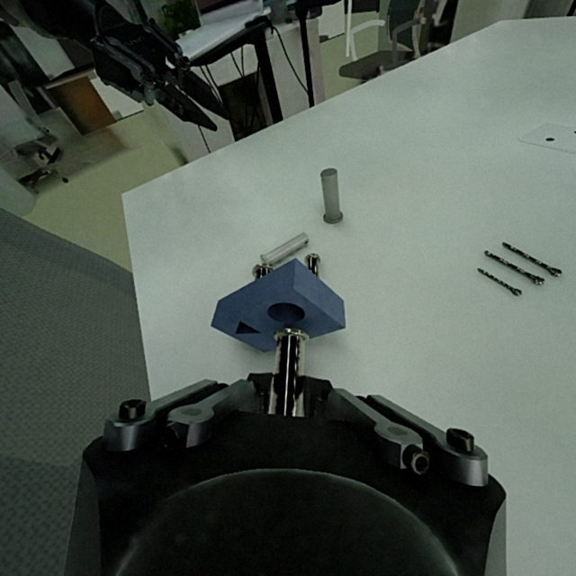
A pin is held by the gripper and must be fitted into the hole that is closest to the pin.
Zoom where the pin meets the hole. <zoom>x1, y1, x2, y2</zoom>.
<zoom>200, 260, 370, 430</zoom>
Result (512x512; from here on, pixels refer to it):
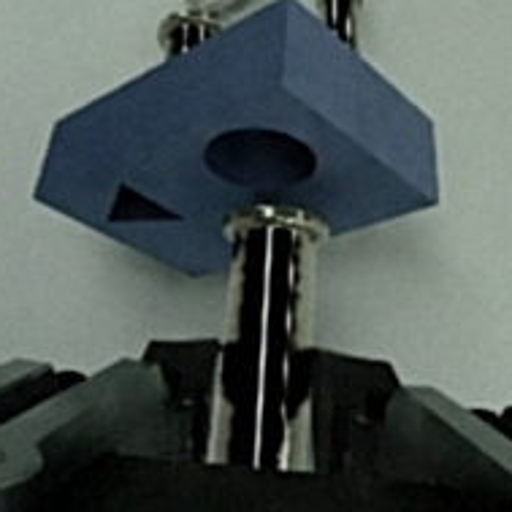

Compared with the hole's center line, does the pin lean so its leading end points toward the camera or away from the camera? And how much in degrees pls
toward, 8°

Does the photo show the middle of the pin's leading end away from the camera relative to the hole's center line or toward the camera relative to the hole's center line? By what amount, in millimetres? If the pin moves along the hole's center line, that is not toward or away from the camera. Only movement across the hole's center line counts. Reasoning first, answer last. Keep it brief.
Leading end at (276, 222), hole at (259, 160)
Gap along the axis ≈ 9.2 mm
Pushed straight in, it lands at (278, 189)
Its miss has a component of 26.8 px away from the camera
Scale that way ≈ 2.09 px/mm
Offset = 26.8 / 2.09 = 12.8 mm
So: away, 12.8 mm

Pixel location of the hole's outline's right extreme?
(316, 165)

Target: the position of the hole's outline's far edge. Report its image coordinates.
(257, 188)

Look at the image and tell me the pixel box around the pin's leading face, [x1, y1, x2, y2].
[224, 203, 328, 239]

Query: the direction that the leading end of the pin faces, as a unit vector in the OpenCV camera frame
[0.08, -0.87, 0.49]

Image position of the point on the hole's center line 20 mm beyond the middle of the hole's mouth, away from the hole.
(252, 237)

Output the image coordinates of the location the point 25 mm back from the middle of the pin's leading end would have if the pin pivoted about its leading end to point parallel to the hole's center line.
(268, 323)
